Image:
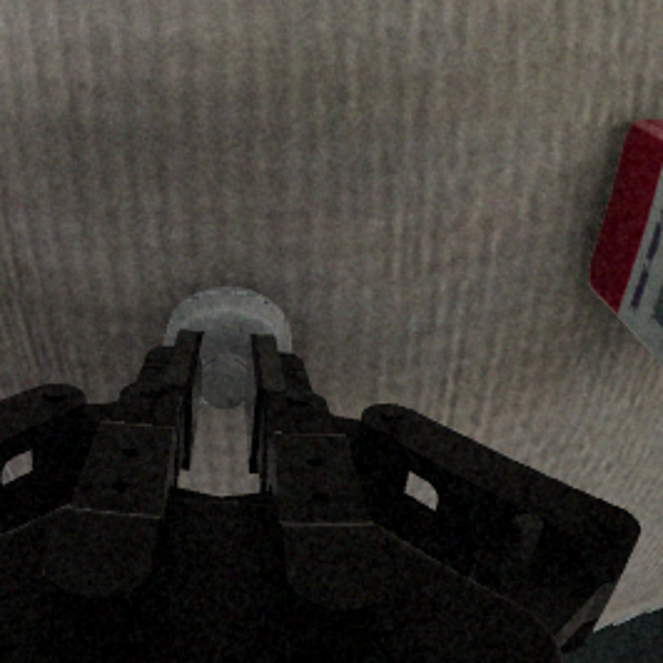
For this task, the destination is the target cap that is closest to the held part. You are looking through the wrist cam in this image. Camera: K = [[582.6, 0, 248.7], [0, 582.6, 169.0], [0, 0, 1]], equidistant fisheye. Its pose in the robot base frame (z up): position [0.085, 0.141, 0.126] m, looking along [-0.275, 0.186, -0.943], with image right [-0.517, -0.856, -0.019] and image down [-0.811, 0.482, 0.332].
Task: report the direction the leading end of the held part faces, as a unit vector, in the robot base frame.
[-0.12, 0.09, -0.99]
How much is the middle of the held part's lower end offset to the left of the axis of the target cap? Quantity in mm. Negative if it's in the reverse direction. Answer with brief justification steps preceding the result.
Leading end at [225, 372], target cap at [226, 363]
Gap along the axis ≈ 4.4 mm
Pushed straight on, it lands at [226, 363]
Its miss has a component of 0.4 px to the left
Scale that way ≈ 3.44 px/mm
Offset = 0.4 / 3.44 = 0.1 mm
=> 0.1
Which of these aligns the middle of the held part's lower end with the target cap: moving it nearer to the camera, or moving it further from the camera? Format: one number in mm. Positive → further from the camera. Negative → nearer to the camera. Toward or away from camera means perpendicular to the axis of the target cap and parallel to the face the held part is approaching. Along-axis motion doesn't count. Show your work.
Leading end at [225, 372], target cap at [226, 363]
Gap along the axis ≈ 4.4 mm
Pushed straight on, it lands at [226, 363]
Its miss has a component of 0.2 px nearer to the camera
Scale that way ≈ 2.64 px/mm
Offset = 0.2 / 2.64 = 0.1 mm
=> 0.1
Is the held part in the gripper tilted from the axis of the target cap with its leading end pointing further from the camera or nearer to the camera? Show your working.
Leading end at [225, 372]
10 mm back along its center line: [223, 391]
If it were straight, that would be at [223, 395]
The difference has a component of 4.0 px nearer to the camera
At about 2.71 px/mm, that's 4.0 / 2.71 = 1.5 mm
Its tail end leans asin(1.5 / 10) = 9° that way, so its leading end points further from the camera
=> Further
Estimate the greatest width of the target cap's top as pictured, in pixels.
127 px
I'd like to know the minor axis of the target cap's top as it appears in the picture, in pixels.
97 px
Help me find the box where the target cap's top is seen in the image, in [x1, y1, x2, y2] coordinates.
[163, 311, 290, 409]
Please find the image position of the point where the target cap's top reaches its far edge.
[222, 409]
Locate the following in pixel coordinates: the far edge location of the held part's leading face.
[223, 393]
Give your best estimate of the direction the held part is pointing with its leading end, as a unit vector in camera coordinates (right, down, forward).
[0.00, -0.19, 0.98]
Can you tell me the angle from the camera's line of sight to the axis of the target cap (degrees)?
39°
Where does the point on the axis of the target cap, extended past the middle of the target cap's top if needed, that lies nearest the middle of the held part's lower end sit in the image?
[225, 373]
